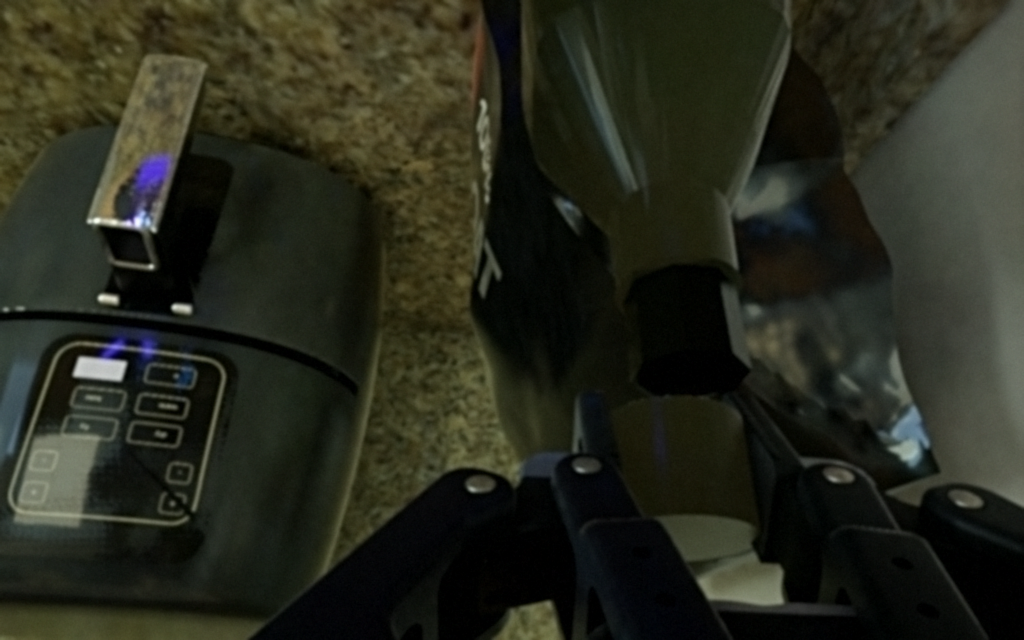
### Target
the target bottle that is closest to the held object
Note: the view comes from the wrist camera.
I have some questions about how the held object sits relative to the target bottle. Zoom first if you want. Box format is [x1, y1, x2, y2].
[550, 270, 820, 540]
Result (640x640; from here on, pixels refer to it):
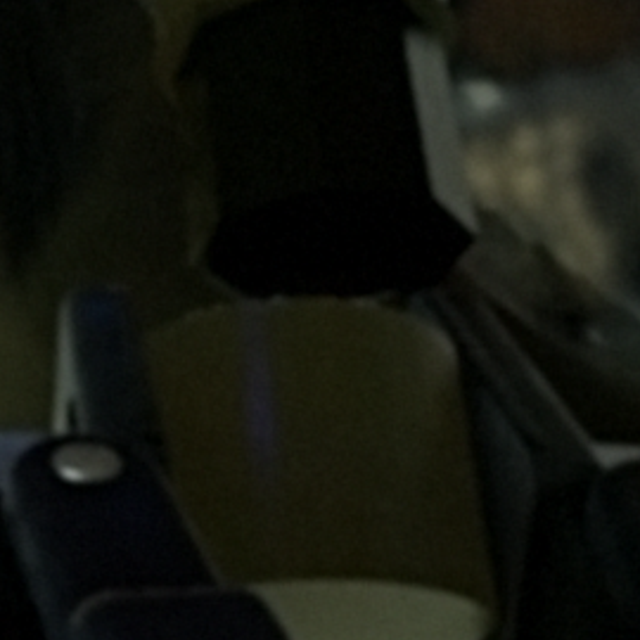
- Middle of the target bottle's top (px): (332, 254)
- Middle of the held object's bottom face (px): (281, 371)
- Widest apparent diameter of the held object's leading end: 342 px
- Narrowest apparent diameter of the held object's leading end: 144 px
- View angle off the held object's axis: 65°
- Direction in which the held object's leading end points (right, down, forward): [0.04, -0.83, 0.56]
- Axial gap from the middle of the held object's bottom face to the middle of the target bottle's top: 9.3 mm
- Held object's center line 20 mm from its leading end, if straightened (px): (307, 581)
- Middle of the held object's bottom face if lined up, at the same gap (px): (345, 344)
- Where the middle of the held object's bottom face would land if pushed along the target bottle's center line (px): (271, 283)
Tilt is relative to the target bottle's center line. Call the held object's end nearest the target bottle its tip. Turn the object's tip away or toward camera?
toward
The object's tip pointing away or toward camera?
away
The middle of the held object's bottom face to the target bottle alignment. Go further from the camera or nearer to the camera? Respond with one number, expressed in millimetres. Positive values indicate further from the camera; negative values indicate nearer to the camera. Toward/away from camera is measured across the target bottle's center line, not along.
-5.2
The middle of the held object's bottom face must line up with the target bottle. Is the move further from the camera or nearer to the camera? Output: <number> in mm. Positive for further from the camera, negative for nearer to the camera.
-5.2
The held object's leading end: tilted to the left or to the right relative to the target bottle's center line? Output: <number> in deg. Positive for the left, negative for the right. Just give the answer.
-1
